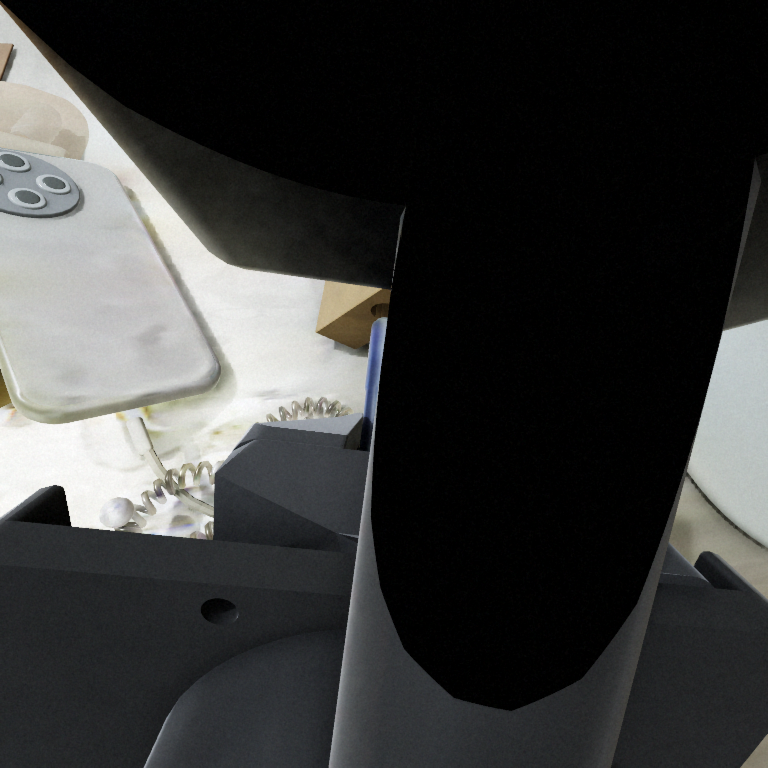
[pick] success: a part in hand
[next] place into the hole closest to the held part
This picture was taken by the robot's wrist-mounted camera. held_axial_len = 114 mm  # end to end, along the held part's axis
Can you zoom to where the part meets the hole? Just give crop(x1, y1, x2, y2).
crop(350, 270, 450, 370)
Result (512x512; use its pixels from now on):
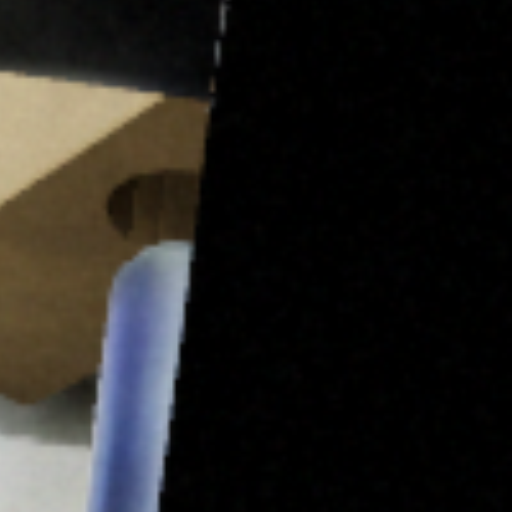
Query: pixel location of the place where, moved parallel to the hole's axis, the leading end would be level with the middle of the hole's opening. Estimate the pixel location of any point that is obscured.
(189, 243)
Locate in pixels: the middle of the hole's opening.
(192, 219)
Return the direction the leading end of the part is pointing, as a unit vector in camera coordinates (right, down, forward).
[0.08, -0.89, 0.45]
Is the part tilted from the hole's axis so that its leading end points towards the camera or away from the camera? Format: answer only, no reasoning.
Away
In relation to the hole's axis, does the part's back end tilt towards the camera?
Yes
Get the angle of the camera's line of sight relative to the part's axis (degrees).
54°
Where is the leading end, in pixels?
(185, 275)
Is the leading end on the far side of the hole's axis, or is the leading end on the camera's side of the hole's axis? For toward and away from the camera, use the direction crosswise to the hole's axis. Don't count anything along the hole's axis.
Far side
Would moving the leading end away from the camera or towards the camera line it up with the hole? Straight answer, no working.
Towards
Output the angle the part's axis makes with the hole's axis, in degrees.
7°
